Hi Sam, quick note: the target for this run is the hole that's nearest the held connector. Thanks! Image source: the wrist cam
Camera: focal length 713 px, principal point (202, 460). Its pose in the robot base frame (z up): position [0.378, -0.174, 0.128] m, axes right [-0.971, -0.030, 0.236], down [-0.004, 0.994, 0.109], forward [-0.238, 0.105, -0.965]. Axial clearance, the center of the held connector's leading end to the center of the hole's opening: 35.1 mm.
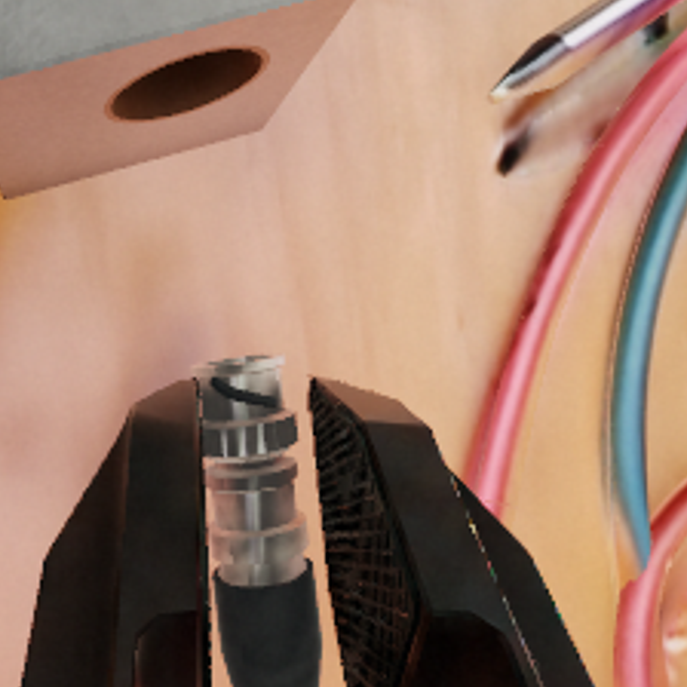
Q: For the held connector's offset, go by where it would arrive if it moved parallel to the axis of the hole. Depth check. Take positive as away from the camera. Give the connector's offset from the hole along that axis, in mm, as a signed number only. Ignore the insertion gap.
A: +2.7
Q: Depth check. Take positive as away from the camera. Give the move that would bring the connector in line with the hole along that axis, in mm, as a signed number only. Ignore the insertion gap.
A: -2.7
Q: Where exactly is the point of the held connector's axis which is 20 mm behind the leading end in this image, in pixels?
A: (253, 497)
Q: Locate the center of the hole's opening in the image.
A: (186, 87)
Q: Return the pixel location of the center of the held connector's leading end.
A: (237, 360)
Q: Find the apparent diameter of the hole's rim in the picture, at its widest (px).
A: 160
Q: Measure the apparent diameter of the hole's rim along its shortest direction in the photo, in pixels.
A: 51
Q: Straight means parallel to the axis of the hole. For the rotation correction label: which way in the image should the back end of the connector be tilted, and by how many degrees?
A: Right, 9.0°
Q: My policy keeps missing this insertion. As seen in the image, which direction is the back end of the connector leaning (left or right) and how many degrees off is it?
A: Left, 9.0 degrees
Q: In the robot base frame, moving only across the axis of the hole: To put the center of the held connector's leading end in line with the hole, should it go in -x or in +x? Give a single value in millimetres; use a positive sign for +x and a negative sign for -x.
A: -2.2
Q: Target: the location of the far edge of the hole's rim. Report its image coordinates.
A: (191, 110)
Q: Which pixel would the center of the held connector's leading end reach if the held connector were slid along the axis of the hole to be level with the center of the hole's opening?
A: (164, 102)
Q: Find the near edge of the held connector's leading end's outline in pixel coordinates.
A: (237, 364)
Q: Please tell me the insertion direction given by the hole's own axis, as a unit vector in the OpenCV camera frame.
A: [-0.28, -0.94, -0.18]
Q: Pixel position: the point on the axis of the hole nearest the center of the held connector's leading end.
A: (260, 354)
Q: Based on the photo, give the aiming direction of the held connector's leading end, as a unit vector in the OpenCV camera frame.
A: [-0.13, -0.97, -0.20]
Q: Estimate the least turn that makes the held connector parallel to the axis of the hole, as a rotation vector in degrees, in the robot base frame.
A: [3, 1, 8]
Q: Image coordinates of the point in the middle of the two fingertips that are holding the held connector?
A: (243, 392)
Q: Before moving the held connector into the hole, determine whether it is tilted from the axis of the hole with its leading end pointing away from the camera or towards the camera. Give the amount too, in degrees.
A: 0.9 degrees towards
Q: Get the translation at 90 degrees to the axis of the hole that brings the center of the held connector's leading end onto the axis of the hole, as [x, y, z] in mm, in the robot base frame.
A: [-2.2, -0.8, 3.5]
